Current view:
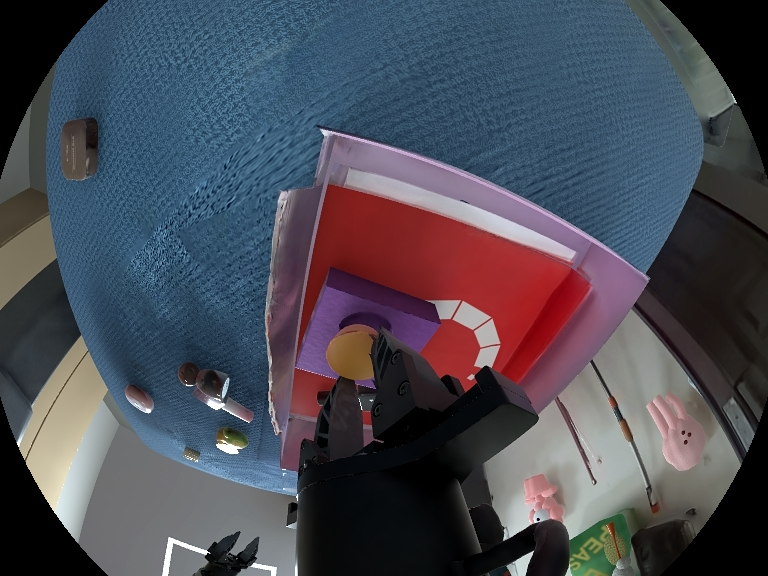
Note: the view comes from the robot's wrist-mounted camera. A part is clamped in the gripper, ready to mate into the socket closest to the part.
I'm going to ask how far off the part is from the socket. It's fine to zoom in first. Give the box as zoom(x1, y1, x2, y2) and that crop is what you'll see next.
zoom(300, 270, 420, 390)
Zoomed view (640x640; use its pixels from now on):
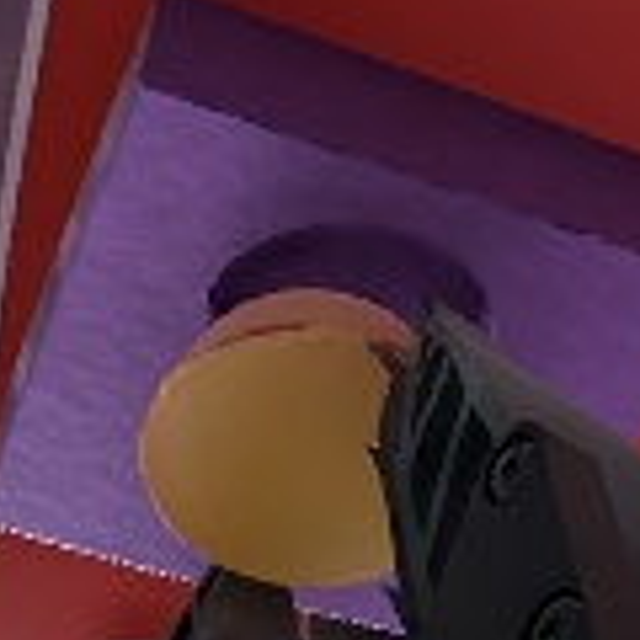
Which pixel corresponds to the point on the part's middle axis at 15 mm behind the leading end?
[308, 460]
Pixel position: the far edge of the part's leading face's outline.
[312, 481]
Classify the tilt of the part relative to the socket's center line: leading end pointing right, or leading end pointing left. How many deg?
right, 1°
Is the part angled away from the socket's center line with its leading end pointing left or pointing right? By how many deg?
right, 1°
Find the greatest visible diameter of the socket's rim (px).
293 px
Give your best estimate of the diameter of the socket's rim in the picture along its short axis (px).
214 px
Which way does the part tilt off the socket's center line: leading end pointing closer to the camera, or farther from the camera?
farther
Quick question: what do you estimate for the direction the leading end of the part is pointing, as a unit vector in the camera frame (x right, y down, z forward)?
[-0.04, -0.41, 0.91]
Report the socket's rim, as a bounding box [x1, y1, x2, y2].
[200, 223, 493, 437]
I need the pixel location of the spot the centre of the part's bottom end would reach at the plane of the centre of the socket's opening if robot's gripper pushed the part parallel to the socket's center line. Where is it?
[314, 337]
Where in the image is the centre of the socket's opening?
[347, 337]
